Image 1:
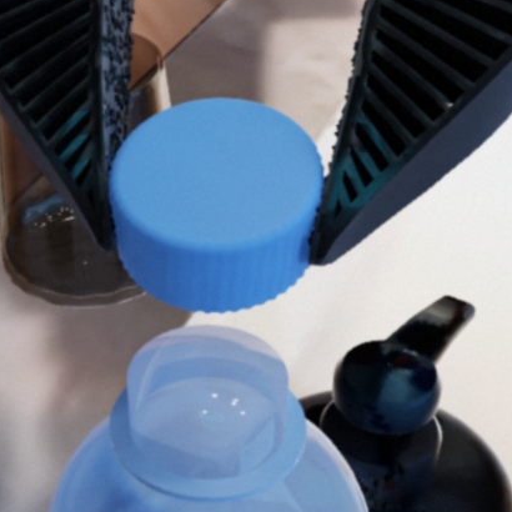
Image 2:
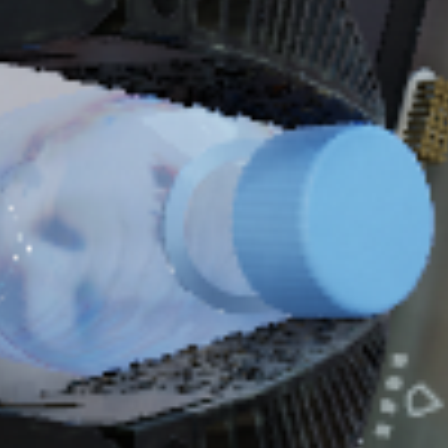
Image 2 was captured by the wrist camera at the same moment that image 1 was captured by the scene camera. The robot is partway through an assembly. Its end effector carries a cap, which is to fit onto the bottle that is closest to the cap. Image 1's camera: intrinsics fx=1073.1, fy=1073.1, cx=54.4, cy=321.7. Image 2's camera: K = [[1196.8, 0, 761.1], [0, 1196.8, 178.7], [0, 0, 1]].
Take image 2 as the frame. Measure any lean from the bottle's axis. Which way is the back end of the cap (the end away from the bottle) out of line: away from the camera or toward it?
Away from the camera
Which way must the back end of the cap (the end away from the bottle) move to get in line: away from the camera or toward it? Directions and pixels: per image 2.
Toward it
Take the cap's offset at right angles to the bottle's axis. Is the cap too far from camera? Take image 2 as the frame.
No
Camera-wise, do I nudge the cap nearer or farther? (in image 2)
farther
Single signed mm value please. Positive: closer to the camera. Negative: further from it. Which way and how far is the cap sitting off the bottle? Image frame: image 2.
9
